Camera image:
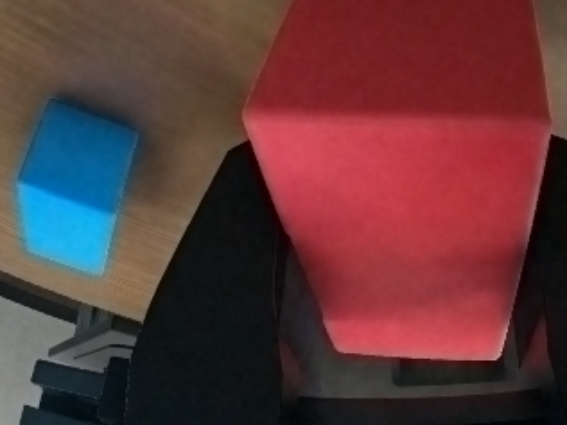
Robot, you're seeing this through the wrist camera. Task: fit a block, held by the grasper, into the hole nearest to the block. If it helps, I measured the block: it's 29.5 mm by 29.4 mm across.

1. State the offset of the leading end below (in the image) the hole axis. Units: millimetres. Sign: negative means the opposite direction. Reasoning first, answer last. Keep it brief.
Leading end at [422, 288], hole at [455, 322]
Gap along the axis ≈ 28.0 mm
Pushed straight in, it lands at [424, 325]
Its miss has a component of 2.8 px toward the bottom of the picture
Scale that way ≈ 3.97 px/mm
Offset = 2.8 / 3.97 = 0.7 mm
Answer: 0.7

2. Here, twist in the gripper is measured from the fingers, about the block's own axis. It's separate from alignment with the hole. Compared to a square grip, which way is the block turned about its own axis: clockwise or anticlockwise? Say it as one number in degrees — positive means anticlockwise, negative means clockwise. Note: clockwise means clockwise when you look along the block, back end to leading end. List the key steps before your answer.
Across its leading end, its midline runs from [345, 284] to [500, 291]
Square in the fingers, that would run from [345, 290] to [499, 284]
So it's rolled about 6° clockwise
Answer: -6

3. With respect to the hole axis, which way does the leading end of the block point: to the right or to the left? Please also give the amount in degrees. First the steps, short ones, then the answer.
Leading end at [422, 288]
50 mm back along its center line: [409, 99]
If it were straight, that would be at [414, 147]
The difference has a component of 5.2 px to the left
At about 8.55 px/mm, that's 5.2 / 8.55 = 0.6 mm
Its back end leans asin(0.6 / 50) = 1° that way, so its leading end points to the right
Answer: 1° right

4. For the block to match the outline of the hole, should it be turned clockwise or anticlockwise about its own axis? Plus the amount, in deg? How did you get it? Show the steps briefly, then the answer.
Across its leading end, its midline runs from [345, 284] to [500, 291]
Matched to the hole, that would run from [345, 290] to [499, 284]
So it's rolled about 6° clockwise
Answer: 6° anticlockwise

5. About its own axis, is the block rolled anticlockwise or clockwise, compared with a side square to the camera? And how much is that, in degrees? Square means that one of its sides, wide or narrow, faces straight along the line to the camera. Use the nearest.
7° clockwise

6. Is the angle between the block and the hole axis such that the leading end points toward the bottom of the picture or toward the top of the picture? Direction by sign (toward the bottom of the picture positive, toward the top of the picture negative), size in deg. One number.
8

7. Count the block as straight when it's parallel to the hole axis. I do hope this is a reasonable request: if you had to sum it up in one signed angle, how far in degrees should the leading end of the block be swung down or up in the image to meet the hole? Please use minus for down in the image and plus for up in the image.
+8°
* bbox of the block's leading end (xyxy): [334, 222, 500, 362]
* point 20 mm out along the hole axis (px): [459, 297]
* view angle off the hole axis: 15°
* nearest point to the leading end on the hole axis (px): [460, 285]
